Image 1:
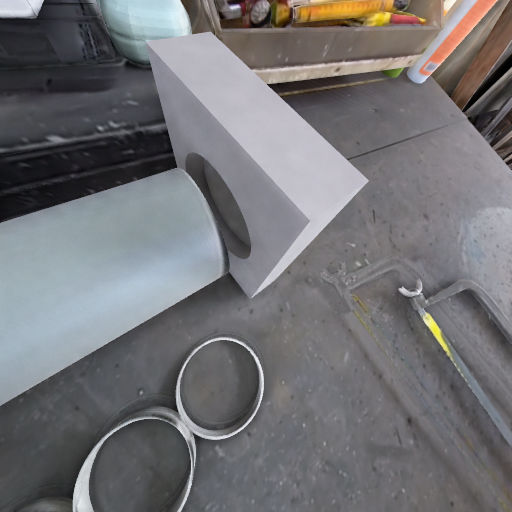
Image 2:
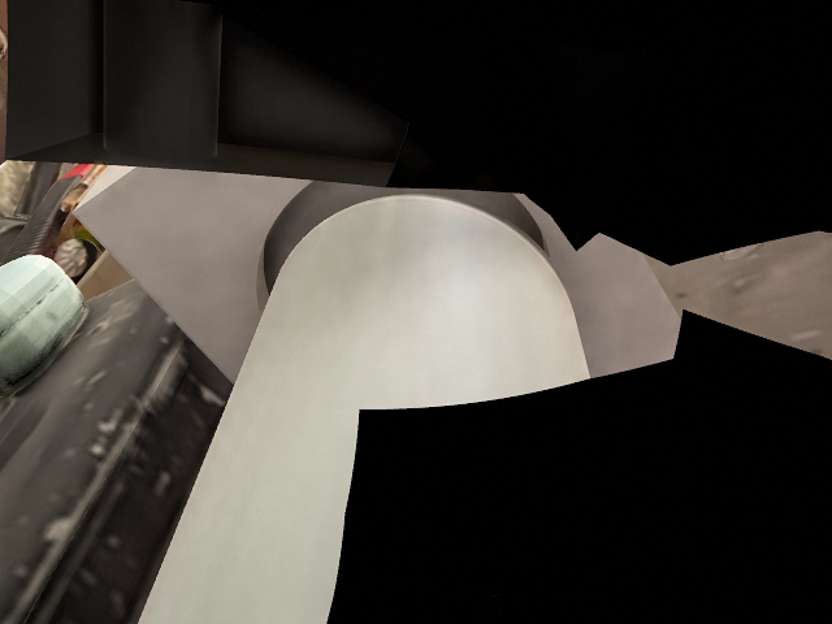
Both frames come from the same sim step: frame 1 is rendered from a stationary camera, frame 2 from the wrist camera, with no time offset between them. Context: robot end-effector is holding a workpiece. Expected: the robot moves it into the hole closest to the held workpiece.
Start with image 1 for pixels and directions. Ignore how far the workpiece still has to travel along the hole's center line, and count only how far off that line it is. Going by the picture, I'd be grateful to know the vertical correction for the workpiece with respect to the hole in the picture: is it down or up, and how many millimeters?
Up, 2.8 mm
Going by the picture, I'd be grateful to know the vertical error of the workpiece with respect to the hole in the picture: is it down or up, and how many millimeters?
Down, 2.8 mm
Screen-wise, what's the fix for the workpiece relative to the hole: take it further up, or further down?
Take it further up on the screen.
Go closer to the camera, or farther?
Closer.
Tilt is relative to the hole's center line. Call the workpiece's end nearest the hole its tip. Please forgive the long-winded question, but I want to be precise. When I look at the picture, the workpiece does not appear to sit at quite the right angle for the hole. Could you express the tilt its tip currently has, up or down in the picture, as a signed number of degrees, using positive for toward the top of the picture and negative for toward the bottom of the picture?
-4°
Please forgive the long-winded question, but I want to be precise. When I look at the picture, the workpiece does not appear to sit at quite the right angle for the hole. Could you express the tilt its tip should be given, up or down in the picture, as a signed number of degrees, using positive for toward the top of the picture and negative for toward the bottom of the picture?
+4°
